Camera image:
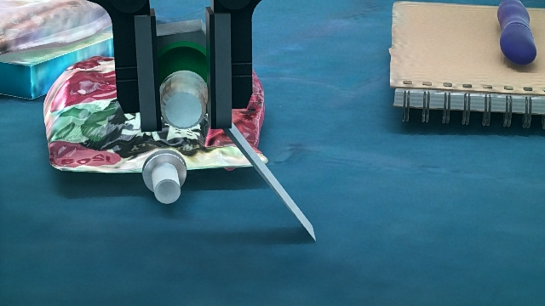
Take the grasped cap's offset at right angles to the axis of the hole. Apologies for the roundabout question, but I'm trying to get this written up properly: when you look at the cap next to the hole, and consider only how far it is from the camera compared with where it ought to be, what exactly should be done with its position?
Move it closer to the camera
